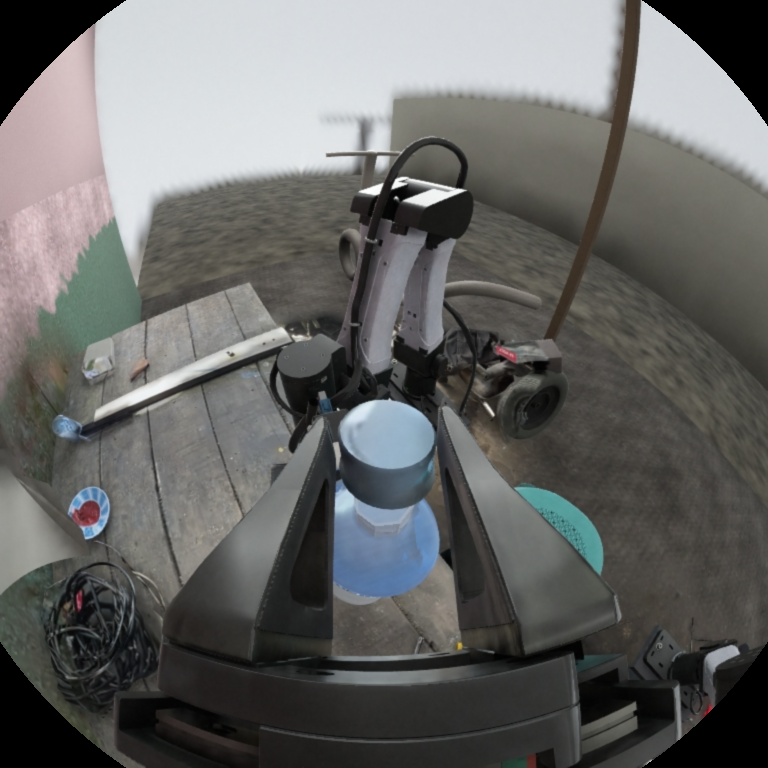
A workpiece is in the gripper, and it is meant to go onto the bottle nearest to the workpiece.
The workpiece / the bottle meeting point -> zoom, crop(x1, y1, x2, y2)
crop(320, 420, 490, 590)
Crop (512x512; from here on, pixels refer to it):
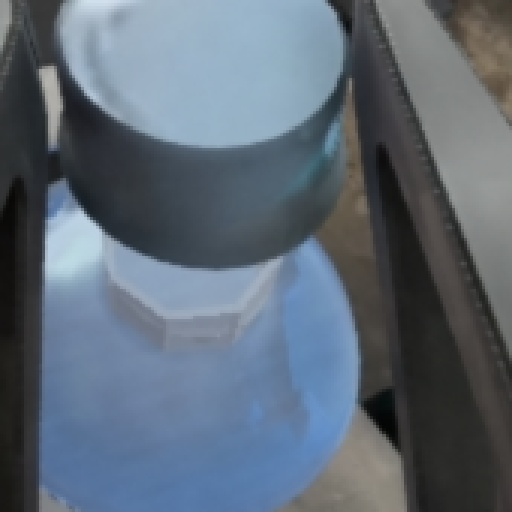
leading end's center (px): (202, 147)
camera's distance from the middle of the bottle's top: 14.8 cm
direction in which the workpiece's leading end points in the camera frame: [-0.05, 0.77, 0.64]

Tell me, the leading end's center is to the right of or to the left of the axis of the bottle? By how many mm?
left, 0.3 mm
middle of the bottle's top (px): (193, 235)

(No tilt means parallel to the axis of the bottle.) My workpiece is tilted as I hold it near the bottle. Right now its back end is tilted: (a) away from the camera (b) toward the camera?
a

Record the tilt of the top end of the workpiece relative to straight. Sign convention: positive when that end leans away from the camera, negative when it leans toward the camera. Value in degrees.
5.4°
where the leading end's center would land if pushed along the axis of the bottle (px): (187, 261)
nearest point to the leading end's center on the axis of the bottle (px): (209, 116)

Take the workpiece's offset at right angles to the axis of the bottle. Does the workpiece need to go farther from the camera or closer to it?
Farther from the camera, by 4.4 mm.

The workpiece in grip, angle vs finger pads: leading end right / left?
left
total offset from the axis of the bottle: 4.4 mm
